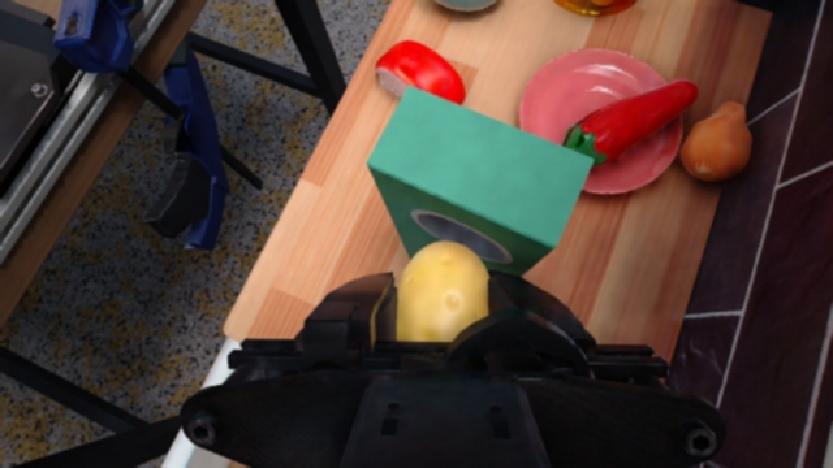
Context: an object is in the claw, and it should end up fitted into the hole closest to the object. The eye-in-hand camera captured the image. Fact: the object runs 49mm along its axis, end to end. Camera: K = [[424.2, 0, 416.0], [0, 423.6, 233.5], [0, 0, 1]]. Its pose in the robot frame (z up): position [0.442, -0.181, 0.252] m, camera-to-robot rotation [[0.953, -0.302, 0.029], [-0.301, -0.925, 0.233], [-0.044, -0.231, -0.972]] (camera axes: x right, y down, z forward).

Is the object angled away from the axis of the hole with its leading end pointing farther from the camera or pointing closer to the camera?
farther

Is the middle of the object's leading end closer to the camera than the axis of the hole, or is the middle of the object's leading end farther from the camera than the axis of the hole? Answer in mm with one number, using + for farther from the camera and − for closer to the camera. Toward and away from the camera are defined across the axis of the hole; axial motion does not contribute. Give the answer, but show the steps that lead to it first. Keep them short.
Leading end at (448, 242), hole at (460, 237)
Gap along the axis ≈ 3.0 mm
Pushed straight in, it lands at (451, 234)
Its miss has a component of 0.6 px farther from the camera
Scale that way ≈ 0.67 px/mm
Offset = 0.6 / 0.67 = 0.9 mm
So: 0.9

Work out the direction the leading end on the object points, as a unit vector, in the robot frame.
[0.37, 0.93, -0.02]

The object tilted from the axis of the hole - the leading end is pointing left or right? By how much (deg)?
left, 22°

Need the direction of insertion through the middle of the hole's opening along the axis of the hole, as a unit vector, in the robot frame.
[0.69, 0.72, 0.00]
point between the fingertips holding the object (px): (442, 306)
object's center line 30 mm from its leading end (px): (442, 332)
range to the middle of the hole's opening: 14.3 cm
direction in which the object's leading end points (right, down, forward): [0.08, -0.97, 0.24]
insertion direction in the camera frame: [0.44, -0.88, 0.19]
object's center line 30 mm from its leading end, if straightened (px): (408, 323)
